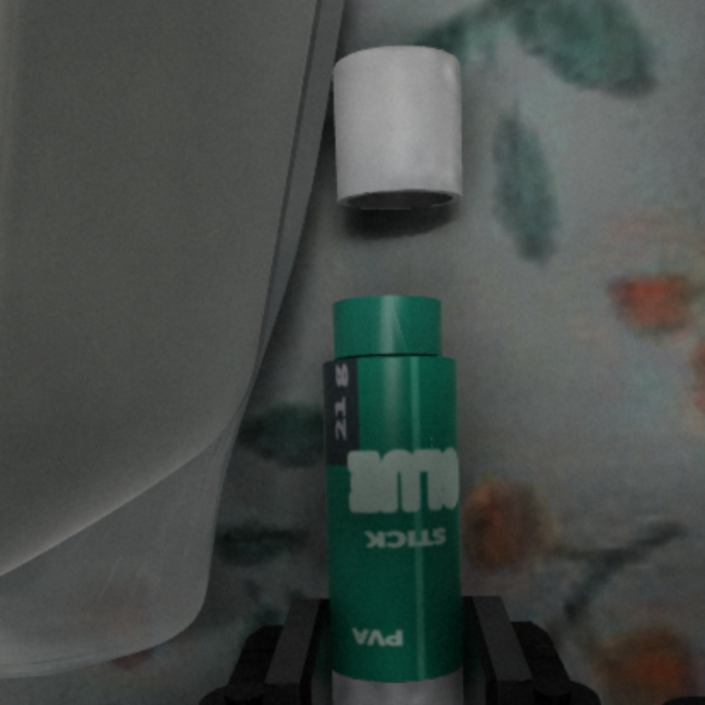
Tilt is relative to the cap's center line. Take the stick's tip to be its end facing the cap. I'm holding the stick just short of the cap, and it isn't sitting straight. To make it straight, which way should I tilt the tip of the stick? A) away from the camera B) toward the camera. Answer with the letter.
B
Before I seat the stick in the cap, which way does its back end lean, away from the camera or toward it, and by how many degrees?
Toward the camera, by 7 degrees.
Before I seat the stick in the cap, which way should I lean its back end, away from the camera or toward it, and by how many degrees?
Away from the camera, by 7 degrees.
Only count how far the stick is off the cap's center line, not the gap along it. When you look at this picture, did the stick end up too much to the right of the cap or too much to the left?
left
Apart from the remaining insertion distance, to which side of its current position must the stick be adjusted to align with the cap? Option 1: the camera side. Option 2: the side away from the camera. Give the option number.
2
